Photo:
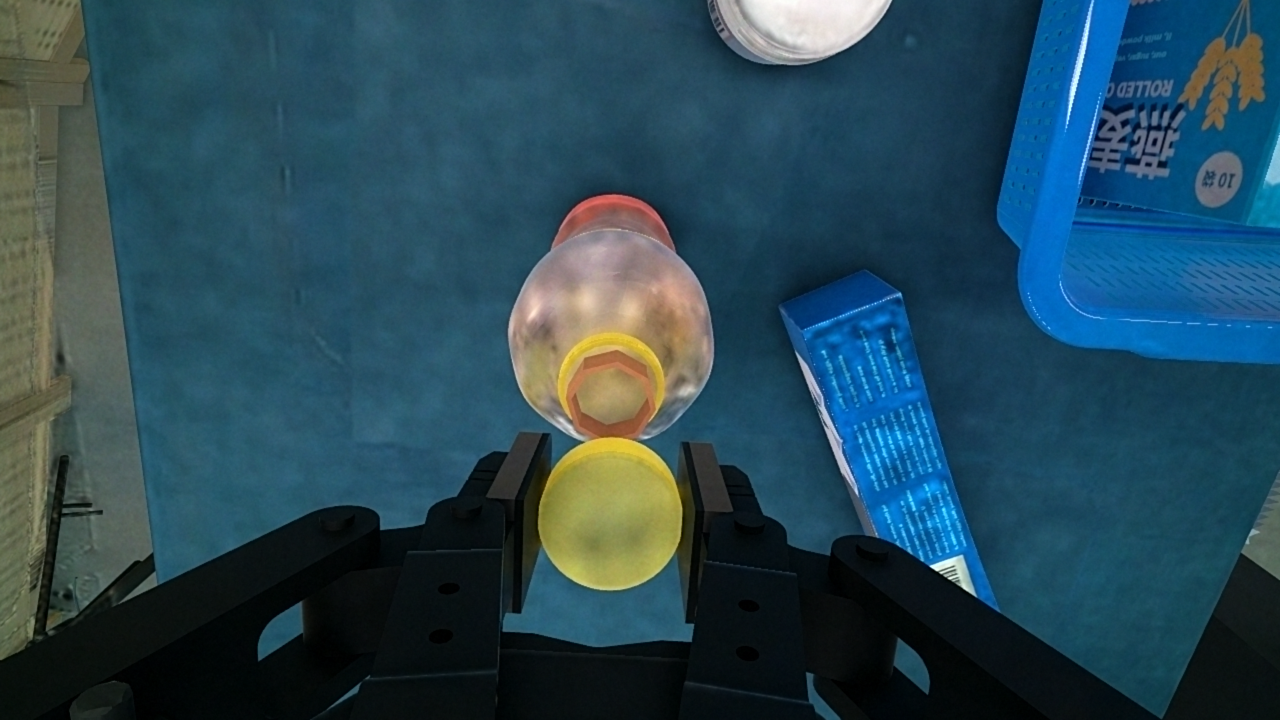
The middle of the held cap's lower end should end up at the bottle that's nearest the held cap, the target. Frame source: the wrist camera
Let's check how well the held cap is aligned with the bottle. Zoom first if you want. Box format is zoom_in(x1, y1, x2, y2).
zoom_in(430, 310, 740, 620)
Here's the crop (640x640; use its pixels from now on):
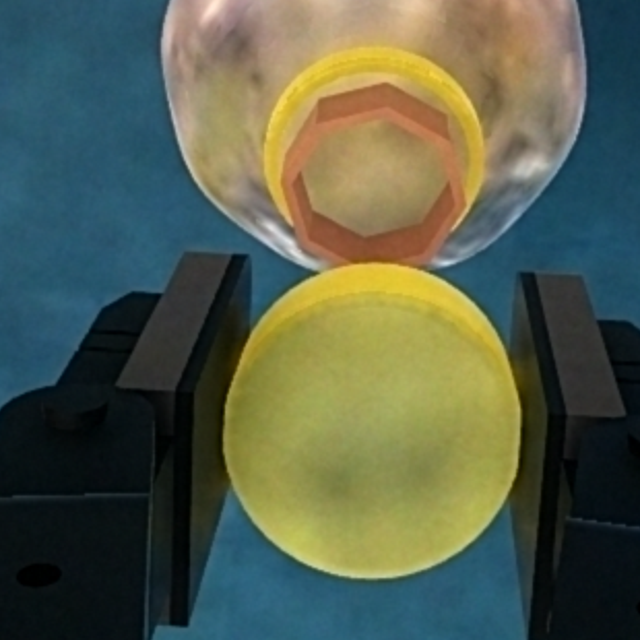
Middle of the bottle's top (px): (373, 194)
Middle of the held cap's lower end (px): (374, 395)
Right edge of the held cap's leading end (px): (512, 396)
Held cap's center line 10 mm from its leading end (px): (373, 426)
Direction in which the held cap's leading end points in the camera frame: [-0.03, -0.11, 0.99]
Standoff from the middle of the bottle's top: 37.2 mm
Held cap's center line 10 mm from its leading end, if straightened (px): (373, 447)
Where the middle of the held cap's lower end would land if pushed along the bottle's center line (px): (376, 245)
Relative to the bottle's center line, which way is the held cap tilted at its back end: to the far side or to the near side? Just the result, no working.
Near side
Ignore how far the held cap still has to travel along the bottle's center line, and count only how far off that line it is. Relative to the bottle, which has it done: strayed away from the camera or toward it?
away
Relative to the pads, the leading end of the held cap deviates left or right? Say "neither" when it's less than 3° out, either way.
neither
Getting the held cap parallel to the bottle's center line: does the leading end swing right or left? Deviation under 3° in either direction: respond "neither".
neither
